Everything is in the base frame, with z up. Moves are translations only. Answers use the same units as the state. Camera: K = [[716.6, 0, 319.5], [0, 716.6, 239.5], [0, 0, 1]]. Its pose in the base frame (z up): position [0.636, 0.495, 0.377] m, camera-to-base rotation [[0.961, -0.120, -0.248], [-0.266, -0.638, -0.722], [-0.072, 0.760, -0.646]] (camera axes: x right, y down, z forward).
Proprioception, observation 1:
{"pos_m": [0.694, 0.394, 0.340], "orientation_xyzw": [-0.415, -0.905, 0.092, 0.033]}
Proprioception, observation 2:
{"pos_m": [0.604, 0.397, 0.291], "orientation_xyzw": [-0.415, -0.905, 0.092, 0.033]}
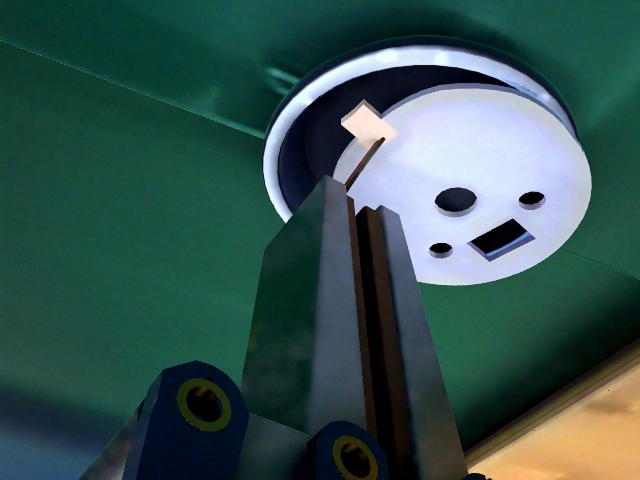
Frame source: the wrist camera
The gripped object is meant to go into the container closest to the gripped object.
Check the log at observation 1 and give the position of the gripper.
[0.694, 0.394, 0.340]

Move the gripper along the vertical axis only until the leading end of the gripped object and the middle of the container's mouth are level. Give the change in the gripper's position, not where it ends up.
[0.000, 0.000, -0.004]

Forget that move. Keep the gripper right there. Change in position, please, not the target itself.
[0.000, 0.000, 0.000]
